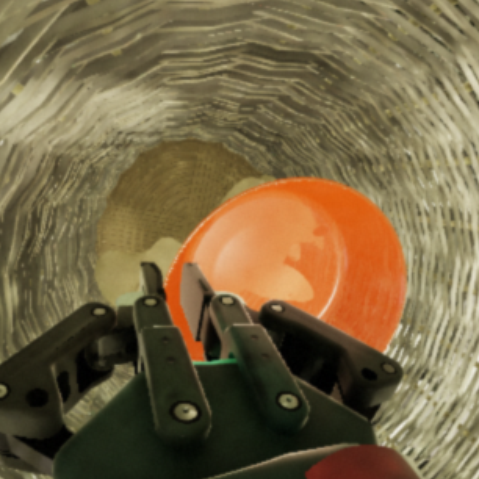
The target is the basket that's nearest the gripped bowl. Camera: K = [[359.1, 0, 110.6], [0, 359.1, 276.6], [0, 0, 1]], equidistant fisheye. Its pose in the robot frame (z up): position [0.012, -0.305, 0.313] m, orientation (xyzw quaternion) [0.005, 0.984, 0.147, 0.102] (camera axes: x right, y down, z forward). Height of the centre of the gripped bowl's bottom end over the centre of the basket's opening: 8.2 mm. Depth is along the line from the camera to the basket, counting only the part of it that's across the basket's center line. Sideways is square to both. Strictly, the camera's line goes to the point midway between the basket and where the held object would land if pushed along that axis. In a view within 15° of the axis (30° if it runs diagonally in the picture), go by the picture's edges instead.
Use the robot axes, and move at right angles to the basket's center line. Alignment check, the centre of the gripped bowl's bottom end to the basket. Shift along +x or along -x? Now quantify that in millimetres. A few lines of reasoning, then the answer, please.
Move right ≈ -21.7 mm, along [-0.86, -0.51, 0.00]
Move farther from the camera ≈ 2.1 mm, along [-0.51, 0.86, 0.00]
x: -21.7 × -0.86 + 2.1 × -0.51 = 17.6 mm
Final answer: 17.6 mm +x
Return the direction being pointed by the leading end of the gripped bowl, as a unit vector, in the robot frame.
[0.06, -0.10, -0.99]
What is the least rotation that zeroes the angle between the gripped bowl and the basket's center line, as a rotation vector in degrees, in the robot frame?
[6, 4, 0]
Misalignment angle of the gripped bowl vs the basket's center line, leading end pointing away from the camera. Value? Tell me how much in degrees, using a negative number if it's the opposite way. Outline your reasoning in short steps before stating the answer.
If it were straight, the gripped bowl would be seen about 21° from end-on
It's seen about 28° from end-on
Its back end leans 28 - 21 = 7° farther from the camera, so its leading end points closer to the camera
Final answer: -7
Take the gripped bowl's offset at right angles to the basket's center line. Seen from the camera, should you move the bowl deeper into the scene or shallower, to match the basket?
Deeper
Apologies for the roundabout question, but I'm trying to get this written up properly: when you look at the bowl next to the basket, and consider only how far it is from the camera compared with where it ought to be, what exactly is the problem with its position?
It's too close to the camera
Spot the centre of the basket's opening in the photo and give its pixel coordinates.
x=232, y=293
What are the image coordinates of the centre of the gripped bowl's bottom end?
x=267, y=276
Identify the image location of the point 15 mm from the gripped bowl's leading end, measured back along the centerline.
x=274, y=288
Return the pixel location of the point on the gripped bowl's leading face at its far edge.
x=295, y=338
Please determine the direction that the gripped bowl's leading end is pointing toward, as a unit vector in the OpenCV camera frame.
[0.13, -0.38, 0.92]
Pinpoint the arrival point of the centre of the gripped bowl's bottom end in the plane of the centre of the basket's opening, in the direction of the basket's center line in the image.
x=264, y=272
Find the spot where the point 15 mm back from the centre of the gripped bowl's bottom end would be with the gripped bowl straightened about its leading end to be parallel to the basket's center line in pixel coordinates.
x=273, y=285
